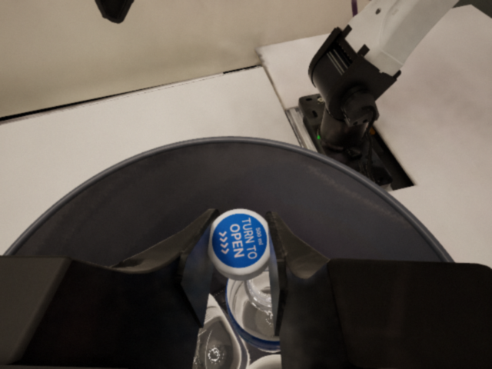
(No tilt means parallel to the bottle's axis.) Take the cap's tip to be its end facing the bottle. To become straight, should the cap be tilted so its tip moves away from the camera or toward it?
It should be tilted so its tip moves toward the camera.
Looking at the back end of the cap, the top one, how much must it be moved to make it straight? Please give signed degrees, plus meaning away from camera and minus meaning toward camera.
+6.7°
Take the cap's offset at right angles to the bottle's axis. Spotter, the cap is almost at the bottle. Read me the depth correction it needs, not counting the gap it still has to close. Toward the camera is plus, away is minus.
+10.9 mm
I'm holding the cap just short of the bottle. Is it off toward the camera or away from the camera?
It's off away from the camera.
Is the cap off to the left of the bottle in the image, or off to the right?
It's off to the left.
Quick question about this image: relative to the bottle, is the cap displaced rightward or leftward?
It's displaced leftward.
